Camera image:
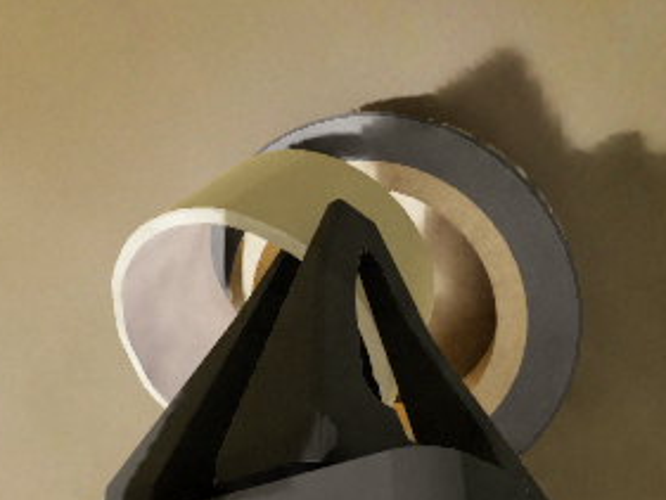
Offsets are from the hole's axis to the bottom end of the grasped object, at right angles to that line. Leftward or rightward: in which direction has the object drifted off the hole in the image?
Leftward
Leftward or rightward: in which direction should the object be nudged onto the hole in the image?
Rightward
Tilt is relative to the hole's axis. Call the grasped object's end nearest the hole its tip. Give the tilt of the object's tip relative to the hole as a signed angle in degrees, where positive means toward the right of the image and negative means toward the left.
+5°
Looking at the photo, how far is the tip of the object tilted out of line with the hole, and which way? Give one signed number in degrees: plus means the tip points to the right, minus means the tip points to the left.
5°
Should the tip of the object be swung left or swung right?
It should be swung left.
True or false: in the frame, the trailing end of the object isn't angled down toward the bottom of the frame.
False
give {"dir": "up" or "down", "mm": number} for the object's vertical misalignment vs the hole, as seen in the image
{"dir": "up", "mm": 17.1}
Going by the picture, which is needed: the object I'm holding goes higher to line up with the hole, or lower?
lower
